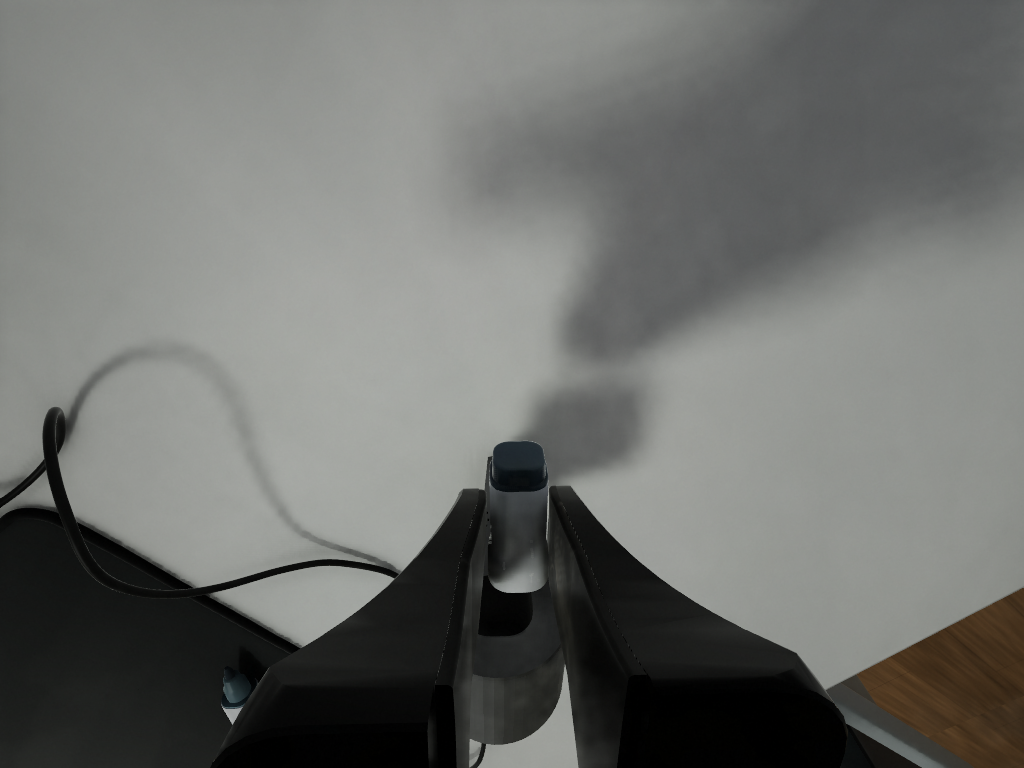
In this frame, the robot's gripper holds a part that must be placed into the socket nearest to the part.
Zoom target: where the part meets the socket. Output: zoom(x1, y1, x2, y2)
zoom(400, 430, 690, 720)
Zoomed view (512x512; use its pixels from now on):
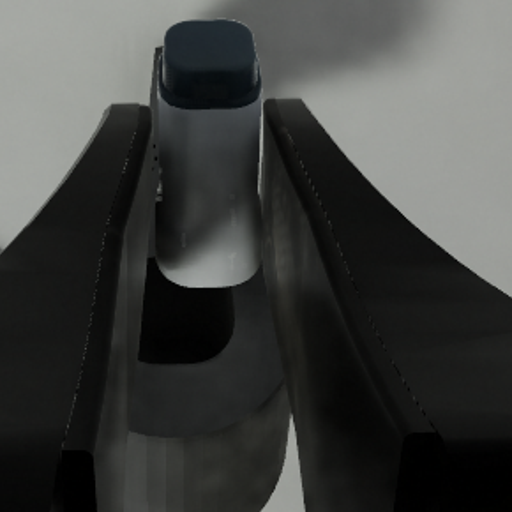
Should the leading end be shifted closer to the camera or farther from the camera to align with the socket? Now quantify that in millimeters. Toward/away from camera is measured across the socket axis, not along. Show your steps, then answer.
Leading end at (208, 242), socket at (173, 306)
Gap along the axis ≈ 14.7 mm
Pushed straight in, it lands at (205, 306)
Its miss has a component of 0.6 px farther from the camera
Scale that way ≈ 5.78 px/mm
Offset = 0.6 / 5.78 = 0.1 mm
Answer: Closer, 0.1 mm
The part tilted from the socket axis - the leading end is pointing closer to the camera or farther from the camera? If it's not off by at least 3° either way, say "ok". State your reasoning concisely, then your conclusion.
If it were straight, the part would be seen about 39° from end-on
It's seen about 41° from end-on
Its tail end leans 41 - 39 = 2° farther from the camera, so its leading end points closer to the camera
Answer: ok
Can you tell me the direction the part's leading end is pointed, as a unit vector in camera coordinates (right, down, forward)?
[0.00, 0.89, 0.45]
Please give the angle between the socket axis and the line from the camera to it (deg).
35°
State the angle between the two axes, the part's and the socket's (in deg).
2°
